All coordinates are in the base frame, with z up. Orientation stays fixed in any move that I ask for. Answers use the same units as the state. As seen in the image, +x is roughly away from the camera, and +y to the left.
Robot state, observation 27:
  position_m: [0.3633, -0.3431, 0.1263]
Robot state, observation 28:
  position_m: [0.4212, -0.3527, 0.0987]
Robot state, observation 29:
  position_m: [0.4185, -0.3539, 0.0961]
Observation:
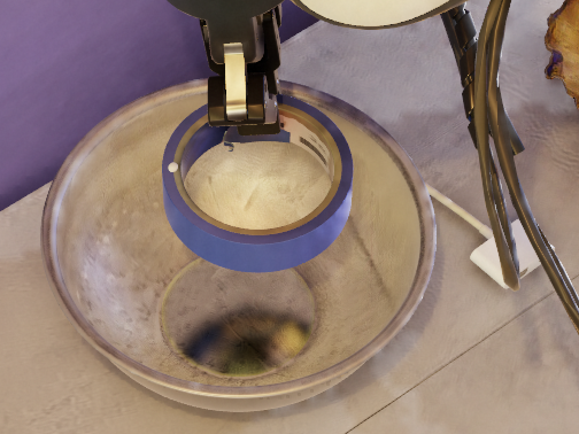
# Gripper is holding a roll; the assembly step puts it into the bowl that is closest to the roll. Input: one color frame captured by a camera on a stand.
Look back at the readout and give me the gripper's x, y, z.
[0.4185, -0.3539, 0.0961]
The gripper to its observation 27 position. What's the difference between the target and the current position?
[-0.0552, 0.0108, 0.0302]
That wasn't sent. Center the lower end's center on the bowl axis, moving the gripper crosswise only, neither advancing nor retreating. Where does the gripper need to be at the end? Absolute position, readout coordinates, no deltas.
[0.4036, -0.3455, 0.0961]
